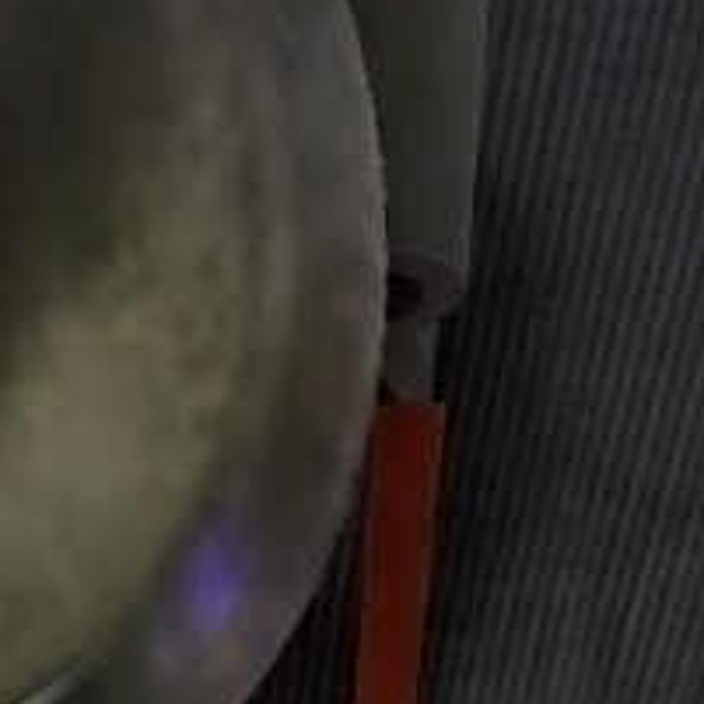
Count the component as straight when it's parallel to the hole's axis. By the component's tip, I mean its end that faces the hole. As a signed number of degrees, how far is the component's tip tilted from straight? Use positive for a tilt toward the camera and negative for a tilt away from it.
+5.9°

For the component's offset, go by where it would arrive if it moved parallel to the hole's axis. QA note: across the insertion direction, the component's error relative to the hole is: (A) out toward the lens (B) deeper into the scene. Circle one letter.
B

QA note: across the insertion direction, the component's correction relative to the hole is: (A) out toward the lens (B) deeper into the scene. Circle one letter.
A

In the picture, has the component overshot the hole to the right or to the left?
It has overshot to the right.
